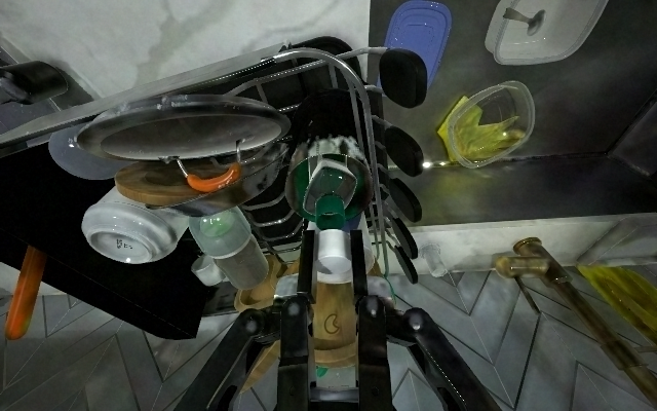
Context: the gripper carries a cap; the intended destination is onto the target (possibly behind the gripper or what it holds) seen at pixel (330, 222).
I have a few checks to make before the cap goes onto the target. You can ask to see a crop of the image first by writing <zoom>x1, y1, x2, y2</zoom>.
<zoom>290, 170, 400, 280</zoom>
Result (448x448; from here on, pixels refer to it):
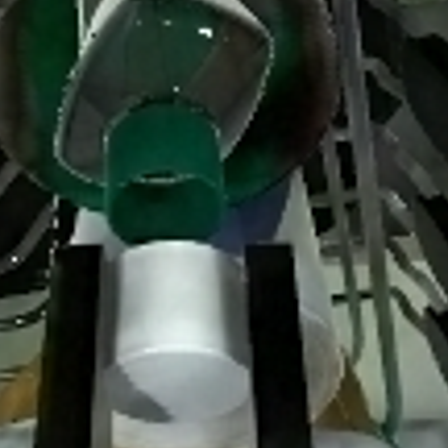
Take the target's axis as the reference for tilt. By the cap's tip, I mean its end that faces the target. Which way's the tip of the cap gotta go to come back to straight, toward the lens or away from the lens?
Away
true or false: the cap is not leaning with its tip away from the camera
true
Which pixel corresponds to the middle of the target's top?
(166, 212)
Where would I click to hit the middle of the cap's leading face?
(172, 284)
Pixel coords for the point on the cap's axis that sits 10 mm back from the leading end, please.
(173, 340)
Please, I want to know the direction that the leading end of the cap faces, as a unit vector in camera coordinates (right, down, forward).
[-0.01, -0.74, 0.67]
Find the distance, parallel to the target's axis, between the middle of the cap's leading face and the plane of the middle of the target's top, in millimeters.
13 mm
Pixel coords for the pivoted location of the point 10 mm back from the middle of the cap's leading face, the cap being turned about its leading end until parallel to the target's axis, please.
(174, 336)
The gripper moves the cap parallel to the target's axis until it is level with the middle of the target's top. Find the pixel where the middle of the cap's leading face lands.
(169, 223)
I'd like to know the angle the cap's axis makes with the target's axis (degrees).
6
